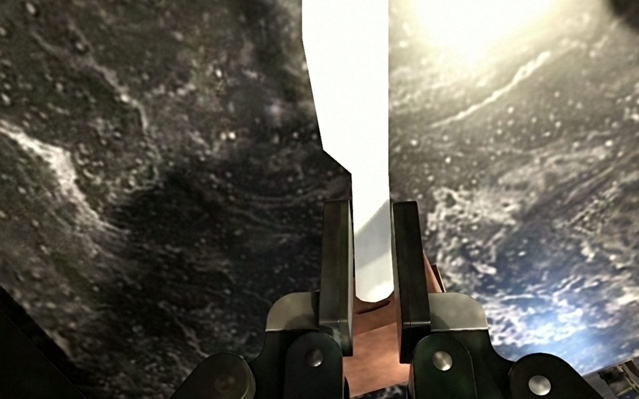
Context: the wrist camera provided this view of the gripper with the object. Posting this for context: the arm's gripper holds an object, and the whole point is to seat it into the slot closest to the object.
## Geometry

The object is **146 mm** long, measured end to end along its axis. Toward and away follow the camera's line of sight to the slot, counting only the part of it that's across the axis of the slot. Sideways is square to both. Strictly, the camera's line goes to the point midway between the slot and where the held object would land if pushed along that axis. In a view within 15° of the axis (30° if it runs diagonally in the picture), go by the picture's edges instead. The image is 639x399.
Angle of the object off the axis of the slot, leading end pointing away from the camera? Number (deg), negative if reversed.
12
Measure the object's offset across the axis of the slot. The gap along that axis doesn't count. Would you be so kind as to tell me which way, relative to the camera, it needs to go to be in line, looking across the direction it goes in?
Away from the camera
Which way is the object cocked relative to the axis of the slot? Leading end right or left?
Left
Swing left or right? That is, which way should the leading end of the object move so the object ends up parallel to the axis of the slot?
Right
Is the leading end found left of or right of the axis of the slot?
Right
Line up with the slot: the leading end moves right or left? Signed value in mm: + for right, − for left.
-2
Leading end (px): [375, 299]
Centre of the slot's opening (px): [372, 307]
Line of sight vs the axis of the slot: 35°
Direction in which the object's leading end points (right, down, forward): [0.13, 0.61, 0.78]
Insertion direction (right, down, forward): [0.39, 0.64, 0.66]
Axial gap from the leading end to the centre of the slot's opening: 8 mm
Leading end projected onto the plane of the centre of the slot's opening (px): [382, 311]
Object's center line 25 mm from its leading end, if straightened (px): [350, 259]
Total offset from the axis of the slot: 4 mm
